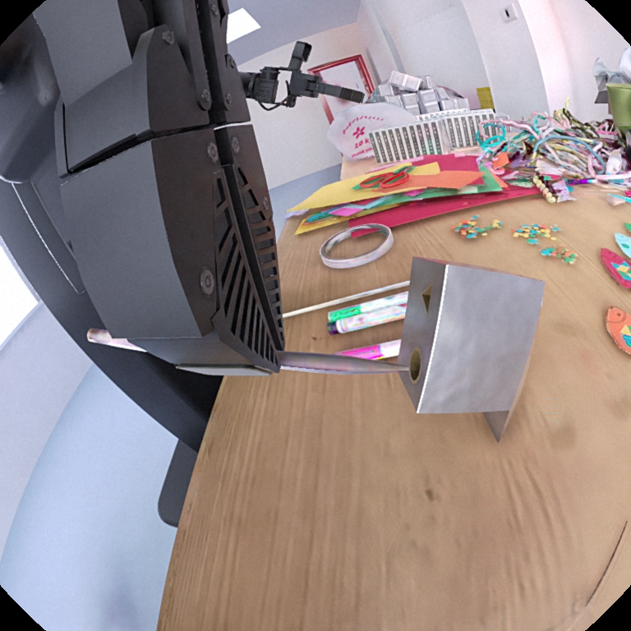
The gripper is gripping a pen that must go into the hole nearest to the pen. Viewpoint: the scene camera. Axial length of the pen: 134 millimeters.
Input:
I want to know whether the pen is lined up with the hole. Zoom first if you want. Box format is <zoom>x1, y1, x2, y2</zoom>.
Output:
<zoom>340, 310, 460, 430</zoom>
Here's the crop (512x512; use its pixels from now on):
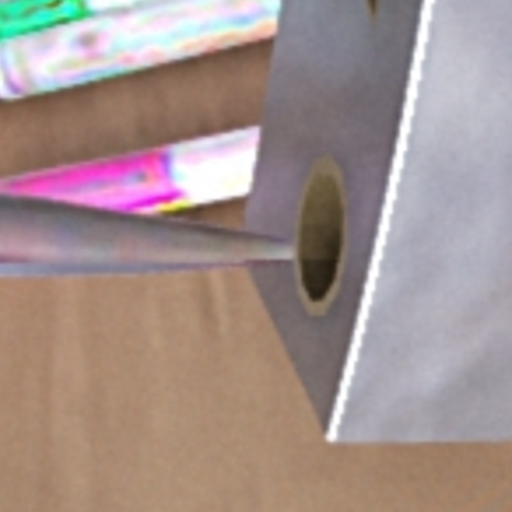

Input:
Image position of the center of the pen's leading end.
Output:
x=290, y=250

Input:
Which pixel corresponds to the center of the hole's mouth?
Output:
x=319, y=235

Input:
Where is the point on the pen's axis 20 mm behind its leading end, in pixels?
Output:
x=56, y=237

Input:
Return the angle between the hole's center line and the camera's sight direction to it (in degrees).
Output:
71°

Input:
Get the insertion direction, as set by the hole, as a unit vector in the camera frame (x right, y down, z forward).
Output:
[1.00, 0.08, -0.02]

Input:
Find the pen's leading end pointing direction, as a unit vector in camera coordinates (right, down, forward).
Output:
[1.00, 0.08, -0.03]

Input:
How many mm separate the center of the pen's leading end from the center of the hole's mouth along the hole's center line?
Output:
4.1 mm

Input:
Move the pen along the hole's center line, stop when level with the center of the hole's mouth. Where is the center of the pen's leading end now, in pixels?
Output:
x=335, y=252

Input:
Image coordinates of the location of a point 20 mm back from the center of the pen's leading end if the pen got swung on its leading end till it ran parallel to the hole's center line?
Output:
x=56, y=237

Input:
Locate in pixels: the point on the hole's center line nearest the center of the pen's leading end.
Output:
x=275, y=233

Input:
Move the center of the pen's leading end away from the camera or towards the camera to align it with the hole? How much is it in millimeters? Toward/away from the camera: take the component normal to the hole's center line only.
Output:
Away, 4.5 mm

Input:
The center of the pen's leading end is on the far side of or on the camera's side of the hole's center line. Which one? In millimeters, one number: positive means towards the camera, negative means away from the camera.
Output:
4.5

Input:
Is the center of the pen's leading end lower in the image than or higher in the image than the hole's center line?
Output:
Lower

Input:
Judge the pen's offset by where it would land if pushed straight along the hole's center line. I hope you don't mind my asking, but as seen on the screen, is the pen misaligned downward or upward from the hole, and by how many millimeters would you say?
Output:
Downward, 1.4 mm

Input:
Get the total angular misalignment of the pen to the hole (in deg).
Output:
0°
